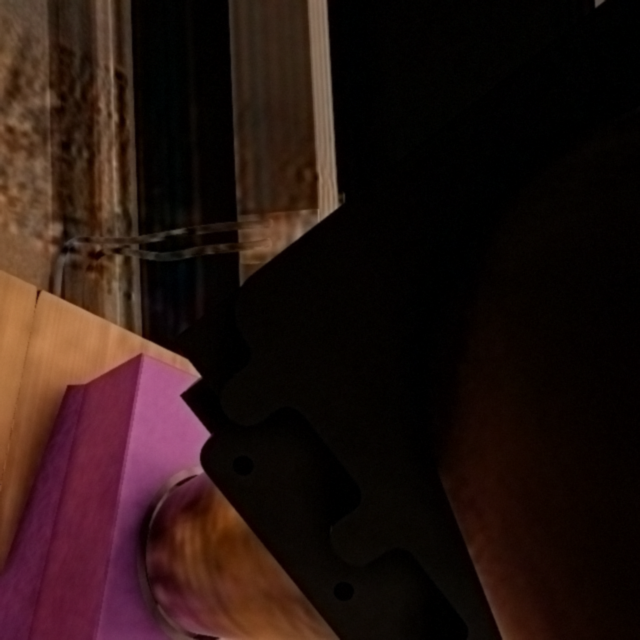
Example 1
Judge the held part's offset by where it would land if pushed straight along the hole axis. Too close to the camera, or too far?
Too close.
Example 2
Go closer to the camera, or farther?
Farther.
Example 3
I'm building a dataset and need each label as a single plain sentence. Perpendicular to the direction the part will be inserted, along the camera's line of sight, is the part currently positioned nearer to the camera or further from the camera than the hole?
It is positioned nearer to the camera.
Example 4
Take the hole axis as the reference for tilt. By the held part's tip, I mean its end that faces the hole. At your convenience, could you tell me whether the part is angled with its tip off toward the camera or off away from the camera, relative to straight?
Away
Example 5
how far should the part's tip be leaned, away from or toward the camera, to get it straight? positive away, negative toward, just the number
-3°
